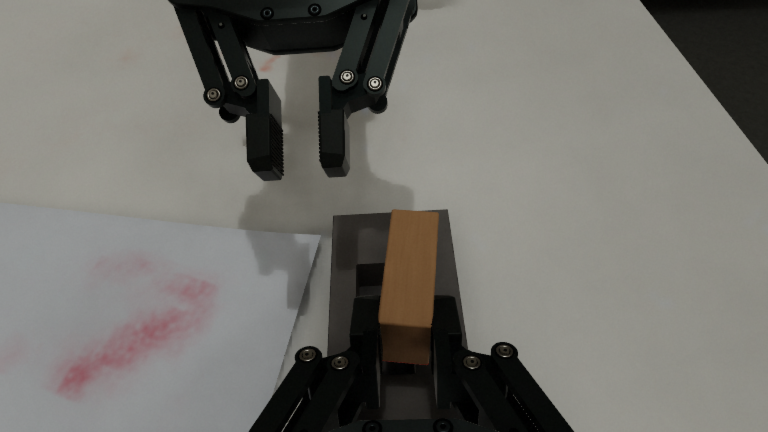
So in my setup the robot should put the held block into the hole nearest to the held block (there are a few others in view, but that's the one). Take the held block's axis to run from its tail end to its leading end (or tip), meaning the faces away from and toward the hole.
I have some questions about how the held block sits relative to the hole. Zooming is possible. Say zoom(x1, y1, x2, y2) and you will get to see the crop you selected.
zoom(300, 212, 520, 432)
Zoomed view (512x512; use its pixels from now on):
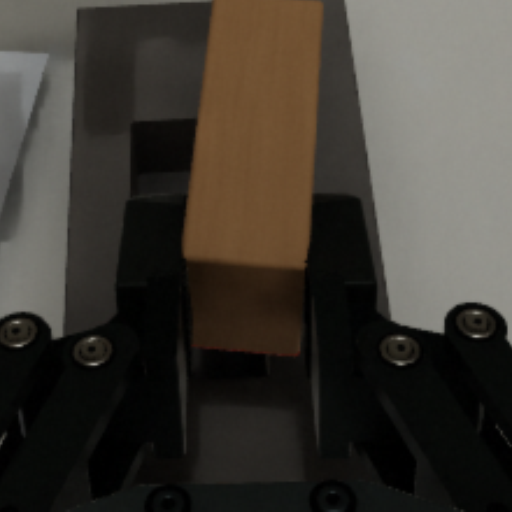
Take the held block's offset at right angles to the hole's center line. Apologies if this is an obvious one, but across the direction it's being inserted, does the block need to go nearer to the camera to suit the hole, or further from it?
further
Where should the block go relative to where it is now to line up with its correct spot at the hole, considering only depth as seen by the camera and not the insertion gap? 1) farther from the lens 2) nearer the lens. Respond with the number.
1
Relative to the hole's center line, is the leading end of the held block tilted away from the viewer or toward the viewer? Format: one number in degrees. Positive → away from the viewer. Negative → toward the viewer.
2
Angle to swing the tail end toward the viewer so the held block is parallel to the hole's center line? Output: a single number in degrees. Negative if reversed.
-2
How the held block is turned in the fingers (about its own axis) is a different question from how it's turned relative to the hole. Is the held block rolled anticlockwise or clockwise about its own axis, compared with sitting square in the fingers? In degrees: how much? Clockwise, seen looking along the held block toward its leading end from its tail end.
6 degrees clockwise
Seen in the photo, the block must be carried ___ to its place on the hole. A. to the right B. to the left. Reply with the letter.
B
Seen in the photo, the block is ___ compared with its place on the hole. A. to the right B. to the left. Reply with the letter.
A
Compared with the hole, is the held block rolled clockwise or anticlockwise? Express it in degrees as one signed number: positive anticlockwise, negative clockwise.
-8
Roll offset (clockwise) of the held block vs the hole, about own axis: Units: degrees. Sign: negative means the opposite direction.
8
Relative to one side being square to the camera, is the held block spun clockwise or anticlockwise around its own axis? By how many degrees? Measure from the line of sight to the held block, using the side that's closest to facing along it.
3 degrees clockwise
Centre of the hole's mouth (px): (194, 239)
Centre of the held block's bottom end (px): (254, 218)
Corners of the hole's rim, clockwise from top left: (130, 121), (251, 115), (270, 376), (129, 383)
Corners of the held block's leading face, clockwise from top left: (215, 98), (314, 105), (299, 358), (186, 347)
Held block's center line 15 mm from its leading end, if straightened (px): (253, 167)
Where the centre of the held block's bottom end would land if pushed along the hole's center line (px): (255, 259)
